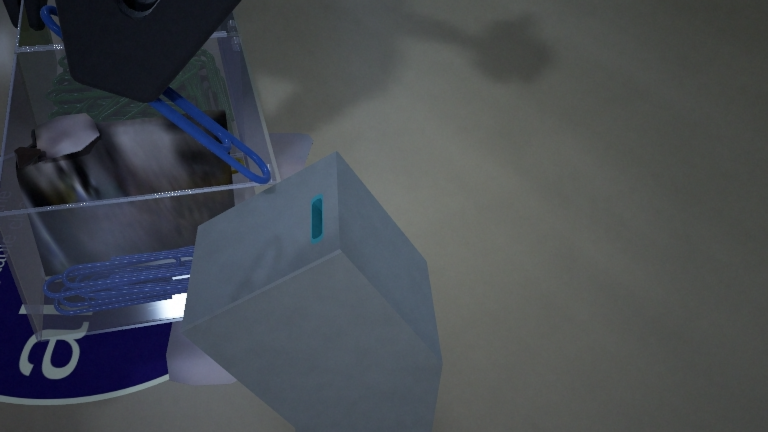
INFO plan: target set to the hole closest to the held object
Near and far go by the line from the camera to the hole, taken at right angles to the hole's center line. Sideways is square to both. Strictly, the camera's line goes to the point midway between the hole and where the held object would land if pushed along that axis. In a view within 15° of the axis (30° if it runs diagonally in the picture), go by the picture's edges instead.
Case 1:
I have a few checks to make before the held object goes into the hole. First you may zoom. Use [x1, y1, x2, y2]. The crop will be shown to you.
[120, 10, 380, 270]
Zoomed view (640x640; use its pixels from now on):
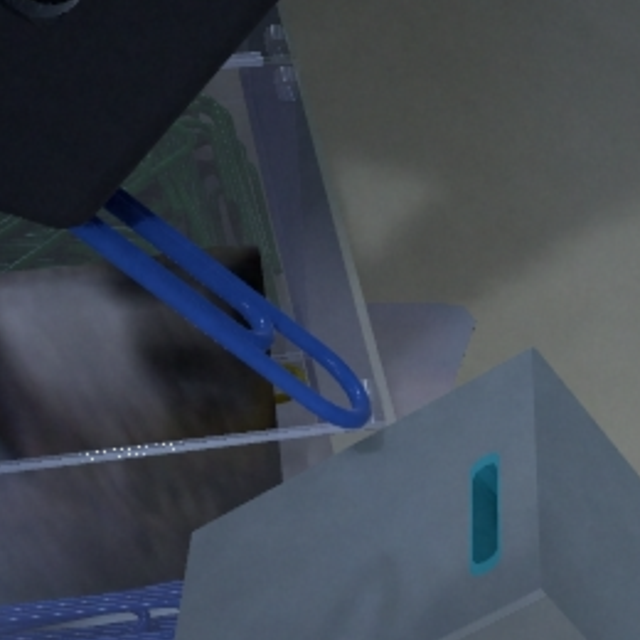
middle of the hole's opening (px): (485, 512)
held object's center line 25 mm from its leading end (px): (111, 220)
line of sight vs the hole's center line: 58°
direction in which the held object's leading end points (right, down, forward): [0.72, 0.57, 0.40]
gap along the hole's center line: 8.7 mm
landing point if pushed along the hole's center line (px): (432, 486)
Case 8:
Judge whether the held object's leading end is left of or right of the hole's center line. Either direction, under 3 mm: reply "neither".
neither
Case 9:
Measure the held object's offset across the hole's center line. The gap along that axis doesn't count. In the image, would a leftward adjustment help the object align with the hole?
No
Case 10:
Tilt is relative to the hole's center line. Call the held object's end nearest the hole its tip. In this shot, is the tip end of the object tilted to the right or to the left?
It's tilted to the right.
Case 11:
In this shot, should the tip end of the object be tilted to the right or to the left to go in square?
It should be tilted to the left.
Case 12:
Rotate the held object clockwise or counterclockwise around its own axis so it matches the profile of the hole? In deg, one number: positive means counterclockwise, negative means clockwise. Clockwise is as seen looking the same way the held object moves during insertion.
-9
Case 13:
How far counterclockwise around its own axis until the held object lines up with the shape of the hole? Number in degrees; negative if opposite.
-9
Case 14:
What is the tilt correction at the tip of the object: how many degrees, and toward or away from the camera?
12° away from the camera
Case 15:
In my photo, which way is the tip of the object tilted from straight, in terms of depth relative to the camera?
Toward the camera
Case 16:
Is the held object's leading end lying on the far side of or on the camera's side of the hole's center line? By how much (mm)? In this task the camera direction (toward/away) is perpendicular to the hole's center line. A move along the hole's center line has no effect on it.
far side, 8.4 mm
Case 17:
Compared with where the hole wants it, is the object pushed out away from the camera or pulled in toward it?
Pushed out
